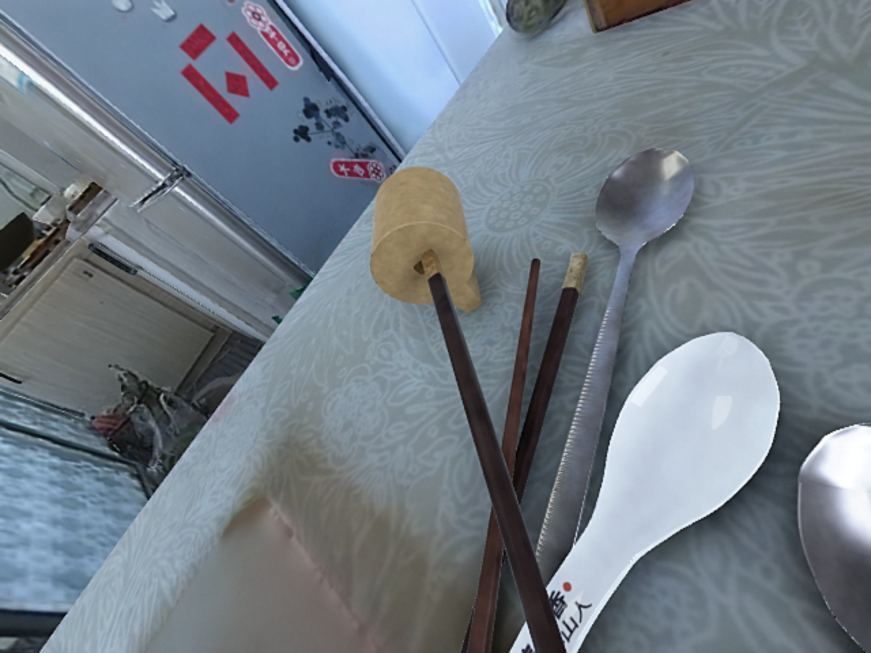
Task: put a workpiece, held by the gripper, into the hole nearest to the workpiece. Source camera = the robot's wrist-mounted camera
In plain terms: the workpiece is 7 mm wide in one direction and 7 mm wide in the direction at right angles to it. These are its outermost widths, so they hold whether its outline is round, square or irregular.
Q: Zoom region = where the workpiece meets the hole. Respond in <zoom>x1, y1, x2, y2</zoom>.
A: <zoom>360, 190, 500, 330</zoom>
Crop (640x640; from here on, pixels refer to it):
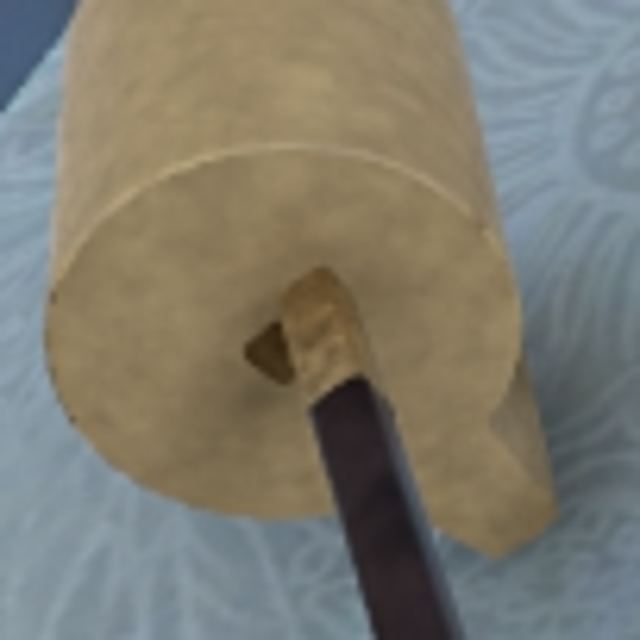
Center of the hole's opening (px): [285, 351]
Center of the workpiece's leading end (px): [315, 297]
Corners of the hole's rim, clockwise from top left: [235, 352], [285, 312], [334, 350], [284, 389]
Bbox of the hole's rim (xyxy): [235, 312, 334, 389]
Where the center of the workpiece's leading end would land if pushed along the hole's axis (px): [313, 283]

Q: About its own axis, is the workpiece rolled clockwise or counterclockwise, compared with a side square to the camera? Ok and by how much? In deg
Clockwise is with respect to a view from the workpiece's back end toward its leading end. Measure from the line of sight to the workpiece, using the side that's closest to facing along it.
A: Unclear from this view: probably between 15.0 deg counterclockwise and 45.0 deg counterclockwise. A closer look or another angle would help.

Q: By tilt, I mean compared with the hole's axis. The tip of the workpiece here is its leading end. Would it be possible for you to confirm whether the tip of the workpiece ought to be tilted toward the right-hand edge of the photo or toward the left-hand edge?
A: It ought to be tilted toward the right-hand edge.

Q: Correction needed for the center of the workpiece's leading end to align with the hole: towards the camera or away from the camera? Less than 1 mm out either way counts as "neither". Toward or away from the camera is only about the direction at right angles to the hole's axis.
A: Away

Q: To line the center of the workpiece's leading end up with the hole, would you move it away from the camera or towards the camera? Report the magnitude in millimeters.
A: Away, 9 mm

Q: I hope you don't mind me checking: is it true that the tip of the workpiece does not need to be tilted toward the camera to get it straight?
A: No

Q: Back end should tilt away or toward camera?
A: away

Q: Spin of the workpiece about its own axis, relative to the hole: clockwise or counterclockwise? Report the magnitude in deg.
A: Can't tell exactly from this view: probably between 26.0 deg clockwise and 4.0 deg counterclockwise. A closer look or another angle would help.
